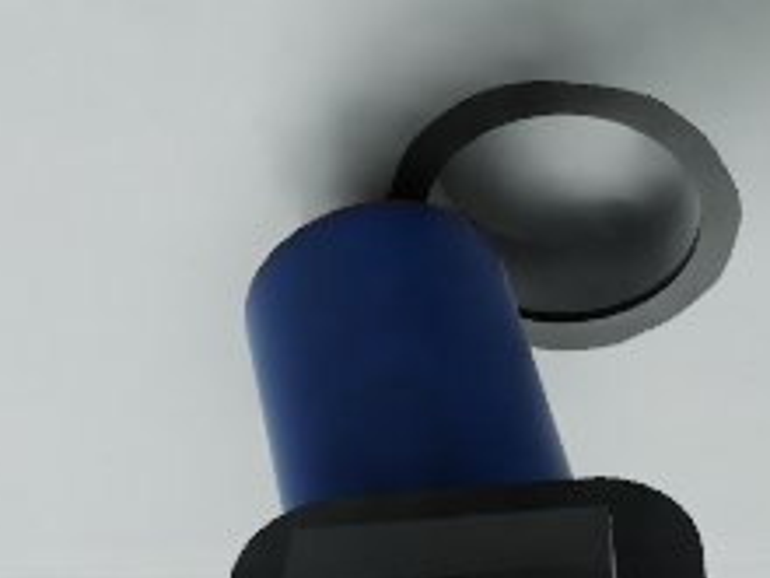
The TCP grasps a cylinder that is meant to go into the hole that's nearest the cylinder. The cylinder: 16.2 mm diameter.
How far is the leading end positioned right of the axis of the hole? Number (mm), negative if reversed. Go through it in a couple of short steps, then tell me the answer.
Leading end at (374, 299), hole at (562, 223)
Gap along the axis ≈ 5.7 mm
Pushed straight in, it lands at (379, 237)
Its miss has a component of 181.6 px left
Scale that way ≈ 15.99 px/mm
Offset = 181.6 / 15.99 = 11.4 mm
So: -11.4
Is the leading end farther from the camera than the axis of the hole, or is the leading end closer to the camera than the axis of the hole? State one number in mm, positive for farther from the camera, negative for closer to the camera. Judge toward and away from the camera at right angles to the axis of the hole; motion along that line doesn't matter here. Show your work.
Leading end at (374, 299), hole at (562, 223)
Gap along the axis ≈ 5.7 mm
Pushed straight in, it lands at (379, 237)
Its miss has a component of 22.3 px farther from the camera
Scale that way ≈ 12.02 px/mm
Offset = 22.3 / 12.02 = 1.9 mm
So: 1.9
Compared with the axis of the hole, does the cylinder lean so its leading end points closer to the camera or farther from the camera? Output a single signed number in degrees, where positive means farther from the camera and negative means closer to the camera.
2
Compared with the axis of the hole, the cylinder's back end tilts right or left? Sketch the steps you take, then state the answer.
Leading end at (374, 299)
10 mm back along its center line: (403, 410)
If it were straight, that would be at (364, 416)
The difference has a component of 39.4 px right
At about 17.16 px/mm, that's 39.4 / 17.16 = 2.3 mm
Its back end leans asin(2.3 / 10) = 13° that way, so its leading end points left
So: Right
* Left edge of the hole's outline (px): (423, 217)
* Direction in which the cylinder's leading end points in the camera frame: [-0.15, -0.66, 0.73]
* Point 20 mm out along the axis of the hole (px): (561, 458)
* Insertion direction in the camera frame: [0.08, -0.70, 0.71]
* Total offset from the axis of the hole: 11.5 mm
